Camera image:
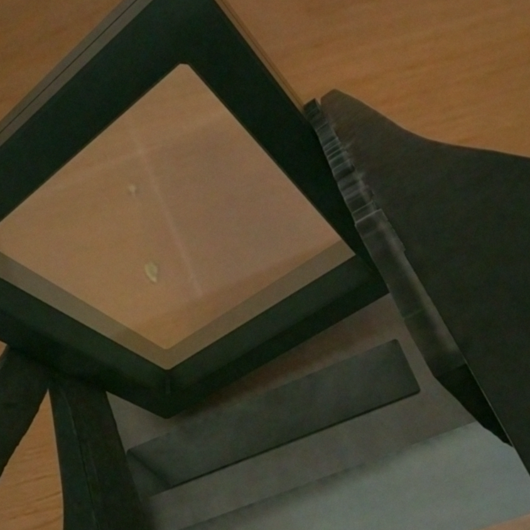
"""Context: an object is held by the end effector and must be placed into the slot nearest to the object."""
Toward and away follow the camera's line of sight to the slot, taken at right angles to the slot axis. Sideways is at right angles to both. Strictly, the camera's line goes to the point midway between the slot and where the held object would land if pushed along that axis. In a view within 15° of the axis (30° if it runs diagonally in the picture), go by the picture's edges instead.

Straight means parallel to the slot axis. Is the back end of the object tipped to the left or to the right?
left

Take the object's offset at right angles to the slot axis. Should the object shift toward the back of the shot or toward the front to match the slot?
Toward the front

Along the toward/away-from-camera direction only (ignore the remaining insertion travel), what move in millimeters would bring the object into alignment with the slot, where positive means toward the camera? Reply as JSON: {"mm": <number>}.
{"mm": 9.4}

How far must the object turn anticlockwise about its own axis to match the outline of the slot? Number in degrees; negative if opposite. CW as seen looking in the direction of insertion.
1

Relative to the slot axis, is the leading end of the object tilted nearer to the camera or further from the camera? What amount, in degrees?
Further, 3 deg

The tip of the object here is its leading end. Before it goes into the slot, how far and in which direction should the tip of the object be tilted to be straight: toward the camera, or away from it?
3° toward the camera

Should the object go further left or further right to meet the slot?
left

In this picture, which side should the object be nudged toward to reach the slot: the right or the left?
It should be nudged toward the left.

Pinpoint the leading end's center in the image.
(276, 332)

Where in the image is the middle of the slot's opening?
(256, 424)

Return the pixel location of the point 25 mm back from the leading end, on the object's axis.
(206, 278)

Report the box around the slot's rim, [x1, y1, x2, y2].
[119, 337, 422, 508]

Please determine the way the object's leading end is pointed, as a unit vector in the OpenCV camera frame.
[0.60, 0.51, 0.62]

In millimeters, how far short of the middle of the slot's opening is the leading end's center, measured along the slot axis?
9.4 mm

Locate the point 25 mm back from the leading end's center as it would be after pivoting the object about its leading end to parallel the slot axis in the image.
(224, 256)

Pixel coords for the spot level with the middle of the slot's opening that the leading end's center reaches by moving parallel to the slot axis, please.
(293, 356)
